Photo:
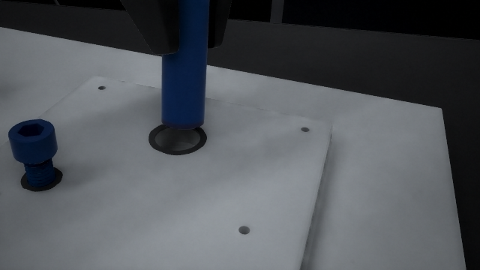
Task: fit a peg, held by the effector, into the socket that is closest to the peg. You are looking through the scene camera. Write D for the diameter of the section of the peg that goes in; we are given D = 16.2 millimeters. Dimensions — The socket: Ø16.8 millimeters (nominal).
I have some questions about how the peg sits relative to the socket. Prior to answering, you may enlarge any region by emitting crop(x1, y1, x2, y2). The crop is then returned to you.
crop(40, 0, 260, 220)
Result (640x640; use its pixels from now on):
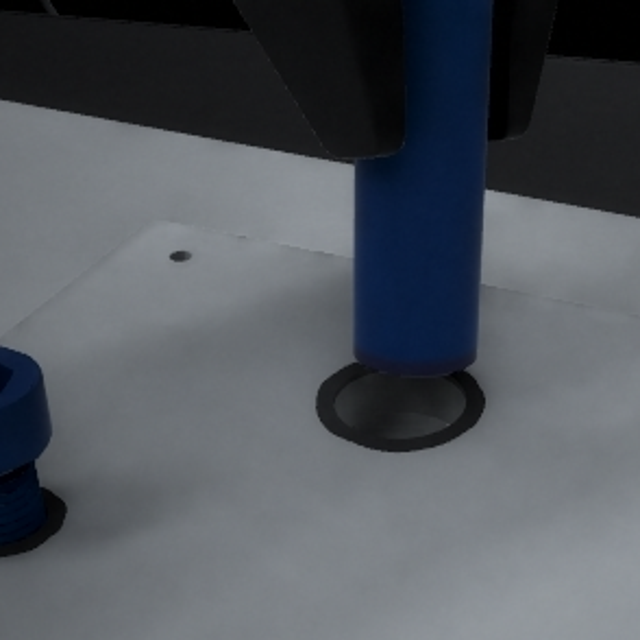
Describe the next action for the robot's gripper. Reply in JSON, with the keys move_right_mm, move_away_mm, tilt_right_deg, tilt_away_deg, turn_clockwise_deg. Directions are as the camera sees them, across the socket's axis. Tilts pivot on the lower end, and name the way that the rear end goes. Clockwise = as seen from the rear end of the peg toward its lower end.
{"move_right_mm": -2.0, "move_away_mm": -3.7, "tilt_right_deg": -2, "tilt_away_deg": -12, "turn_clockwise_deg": 0}
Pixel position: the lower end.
(415, 356)
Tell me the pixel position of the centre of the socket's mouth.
(400, 399)
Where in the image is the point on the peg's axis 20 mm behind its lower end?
(419, 206)
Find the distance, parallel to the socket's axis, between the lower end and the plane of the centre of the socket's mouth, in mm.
4 mm
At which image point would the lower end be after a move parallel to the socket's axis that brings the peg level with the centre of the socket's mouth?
(415, 383)
